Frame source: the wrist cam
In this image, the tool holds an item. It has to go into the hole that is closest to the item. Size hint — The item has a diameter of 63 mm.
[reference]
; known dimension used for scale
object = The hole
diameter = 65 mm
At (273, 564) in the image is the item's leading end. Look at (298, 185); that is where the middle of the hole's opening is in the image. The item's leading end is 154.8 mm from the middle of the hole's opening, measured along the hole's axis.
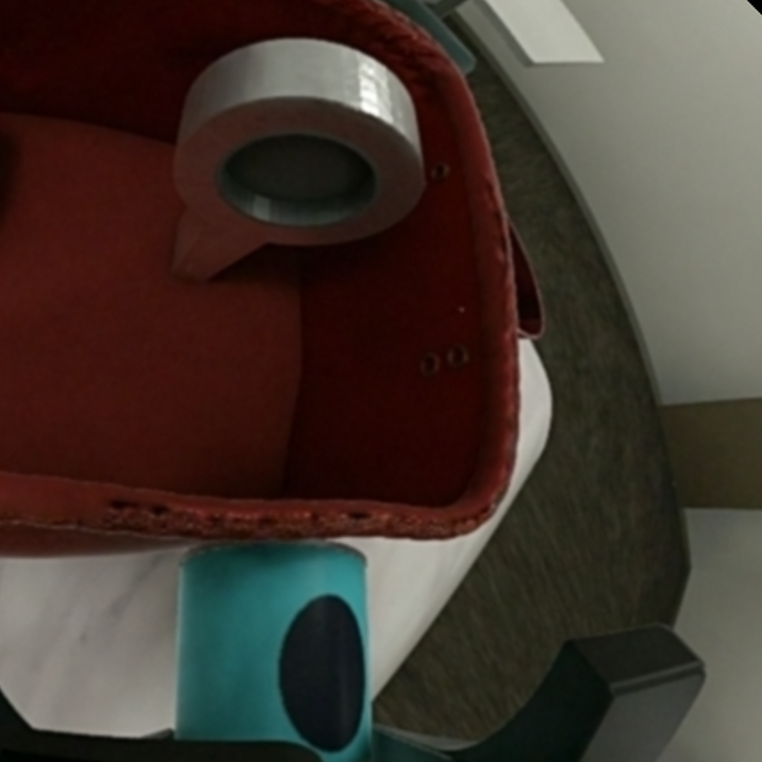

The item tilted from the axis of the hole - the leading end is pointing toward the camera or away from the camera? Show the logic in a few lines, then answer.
If it were straight, the item would be seen about 96° from end-on
It's seen about 75° from end-on
Its tail end leans 96 - 75 = 21° toward the camera, so its leading end points away from the camera
Answer: away
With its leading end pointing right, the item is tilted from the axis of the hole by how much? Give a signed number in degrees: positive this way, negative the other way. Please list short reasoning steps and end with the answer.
Leading end at (273, 564)
50 mm back along its center line: (273, 714)
If it were straight, that would be at (265, 703)
The difference has a component of 8.6 px right
At about 2.97 px/mm, that's 8.6 / 2.97 = 2.9 mm
Its tail end leans asin(2.9 / 50) = 3° that way, so its leading end points left
Answer: -3
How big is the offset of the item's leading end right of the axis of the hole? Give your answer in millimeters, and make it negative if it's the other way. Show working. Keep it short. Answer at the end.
Leading end at (273, 564), hole at (298, 185)
Gap along the axis ≈ 154.8 mm
Pushed straight in, it lands at (289, 174)
Its miss has a component of 8.5 px left
Scale that way ≈ 2.43 px/mm
Offset = 8.5 / 2.43 = 3.5 mm
Answer: -3.5
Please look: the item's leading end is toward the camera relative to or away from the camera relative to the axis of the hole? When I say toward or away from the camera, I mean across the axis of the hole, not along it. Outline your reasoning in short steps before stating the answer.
Leading end at (273, 564), hole at (298, 185)
Gap along the axis ≈ 154.8 mm
Pushed straight in, it lands at (289, 174)
Its miss has a component of 10.4 px toward the camera
Scale that way ≈ 1.42 px/mm
Offset = 10.4 / 1.42 = 7.3 mm
Answer: toward
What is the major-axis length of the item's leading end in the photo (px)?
187 px
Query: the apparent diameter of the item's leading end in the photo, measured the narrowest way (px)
50 px
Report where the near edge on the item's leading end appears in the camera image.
(271, 535)
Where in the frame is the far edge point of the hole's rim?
(296, 225)
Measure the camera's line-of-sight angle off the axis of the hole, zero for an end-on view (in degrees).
51 degrees
